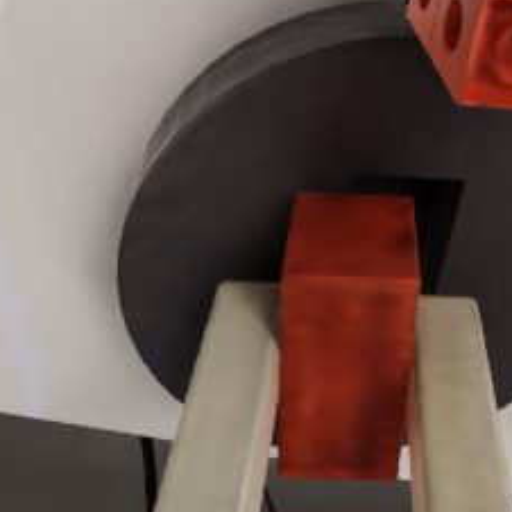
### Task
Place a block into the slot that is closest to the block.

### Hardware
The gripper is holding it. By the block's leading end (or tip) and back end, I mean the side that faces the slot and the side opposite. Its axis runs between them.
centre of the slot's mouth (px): (387,274)
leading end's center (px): (347,291)
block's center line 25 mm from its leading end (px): (344,371)
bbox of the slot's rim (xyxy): [316, 173, 465, 360]
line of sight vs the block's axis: 42.3°
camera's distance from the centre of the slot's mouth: 19.6 cm
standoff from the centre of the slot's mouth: 5.6 mm
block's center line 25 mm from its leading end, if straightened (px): (361,371)
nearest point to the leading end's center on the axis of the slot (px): (391,289)
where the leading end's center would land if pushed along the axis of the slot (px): (345,276)
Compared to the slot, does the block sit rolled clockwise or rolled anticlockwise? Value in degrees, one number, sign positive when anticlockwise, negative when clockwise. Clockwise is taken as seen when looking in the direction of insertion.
6.3
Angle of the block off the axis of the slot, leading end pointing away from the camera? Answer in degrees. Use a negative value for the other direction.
2.0
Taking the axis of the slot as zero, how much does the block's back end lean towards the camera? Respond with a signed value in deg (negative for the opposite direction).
2.0
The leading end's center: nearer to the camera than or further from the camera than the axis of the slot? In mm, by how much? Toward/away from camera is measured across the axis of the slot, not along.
nearer, 2.8 mm
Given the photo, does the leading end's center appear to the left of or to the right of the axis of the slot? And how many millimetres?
left, 11.1 mm
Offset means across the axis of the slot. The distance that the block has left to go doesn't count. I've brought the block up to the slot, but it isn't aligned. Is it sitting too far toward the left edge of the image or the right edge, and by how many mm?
The left edge, 11.1 mm
